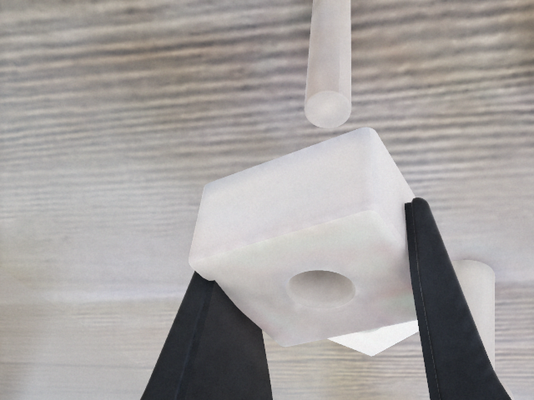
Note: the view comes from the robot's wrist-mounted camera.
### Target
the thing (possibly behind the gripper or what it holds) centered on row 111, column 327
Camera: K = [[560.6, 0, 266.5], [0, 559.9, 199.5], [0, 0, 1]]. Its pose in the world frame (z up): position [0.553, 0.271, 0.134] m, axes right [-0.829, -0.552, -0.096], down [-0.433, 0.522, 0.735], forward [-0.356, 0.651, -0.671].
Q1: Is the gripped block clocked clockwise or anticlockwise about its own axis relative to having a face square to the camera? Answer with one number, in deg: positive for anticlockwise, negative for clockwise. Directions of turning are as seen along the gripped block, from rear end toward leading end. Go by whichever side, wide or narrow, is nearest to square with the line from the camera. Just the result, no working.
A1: 27.8
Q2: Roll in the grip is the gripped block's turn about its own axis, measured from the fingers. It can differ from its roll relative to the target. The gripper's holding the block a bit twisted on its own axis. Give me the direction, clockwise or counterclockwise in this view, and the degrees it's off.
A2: Counterclockwise, 9.1°
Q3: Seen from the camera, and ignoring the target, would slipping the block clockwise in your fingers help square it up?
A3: Yes
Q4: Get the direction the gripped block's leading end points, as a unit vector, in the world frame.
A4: [0.02, 0.00, -1.00]
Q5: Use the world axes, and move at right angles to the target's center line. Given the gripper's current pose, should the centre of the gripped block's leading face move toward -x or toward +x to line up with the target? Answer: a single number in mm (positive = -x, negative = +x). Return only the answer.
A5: -2.9
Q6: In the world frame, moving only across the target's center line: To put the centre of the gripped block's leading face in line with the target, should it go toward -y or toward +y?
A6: -y
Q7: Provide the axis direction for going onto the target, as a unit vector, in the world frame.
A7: [0.00, 0.00, -1.00]
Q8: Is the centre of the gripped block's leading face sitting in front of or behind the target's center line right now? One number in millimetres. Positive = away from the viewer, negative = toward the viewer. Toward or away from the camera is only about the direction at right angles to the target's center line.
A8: 5.3
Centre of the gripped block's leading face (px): (322, 210)
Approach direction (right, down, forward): [0.10, -0.74, 0.67]
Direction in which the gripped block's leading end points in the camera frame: [0.08, -0.75, 0.66]
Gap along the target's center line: 19.8 mm
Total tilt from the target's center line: 1.0°
